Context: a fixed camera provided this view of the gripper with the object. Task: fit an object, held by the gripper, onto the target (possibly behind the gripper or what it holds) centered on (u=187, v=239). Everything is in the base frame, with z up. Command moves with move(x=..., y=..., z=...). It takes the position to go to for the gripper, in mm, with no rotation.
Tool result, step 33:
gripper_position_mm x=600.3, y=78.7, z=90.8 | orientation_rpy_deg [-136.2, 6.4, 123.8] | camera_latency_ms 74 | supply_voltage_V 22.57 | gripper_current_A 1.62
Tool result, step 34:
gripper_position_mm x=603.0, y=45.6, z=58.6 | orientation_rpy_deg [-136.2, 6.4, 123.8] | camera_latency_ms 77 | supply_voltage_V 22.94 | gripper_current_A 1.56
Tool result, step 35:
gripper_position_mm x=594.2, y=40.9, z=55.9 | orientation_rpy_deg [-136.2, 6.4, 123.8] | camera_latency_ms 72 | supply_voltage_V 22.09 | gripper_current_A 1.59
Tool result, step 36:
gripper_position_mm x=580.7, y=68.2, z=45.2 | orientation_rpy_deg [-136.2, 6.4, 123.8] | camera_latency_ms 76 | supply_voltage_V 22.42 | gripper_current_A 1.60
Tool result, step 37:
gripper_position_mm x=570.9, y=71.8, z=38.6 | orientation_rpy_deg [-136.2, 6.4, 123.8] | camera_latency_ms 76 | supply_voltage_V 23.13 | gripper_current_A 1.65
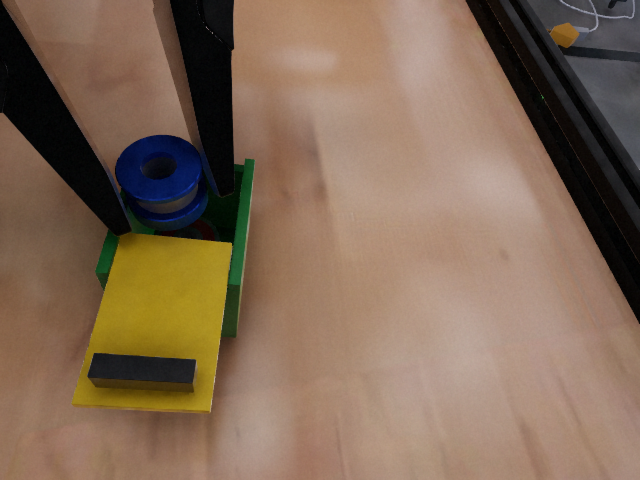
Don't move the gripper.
move(x=570.9, y=71.8, z=38.6)

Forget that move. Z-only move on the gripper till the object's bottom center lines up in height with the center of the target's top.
move(x=570.9, y=71.8, z=17.5)

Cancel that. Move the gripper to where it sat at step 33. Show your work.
Now at x=570.9, y=71.8, z=38.6
Move by x=29.4, y=6.9, z=52.2
x: 570.9 + 29.4 = 600.3
y: 71.8 + 6.9 = 78.7
z: 38.6 + 52.2 = 90.8
Answer: move(x=600.3, y=78.7, z=90.8)
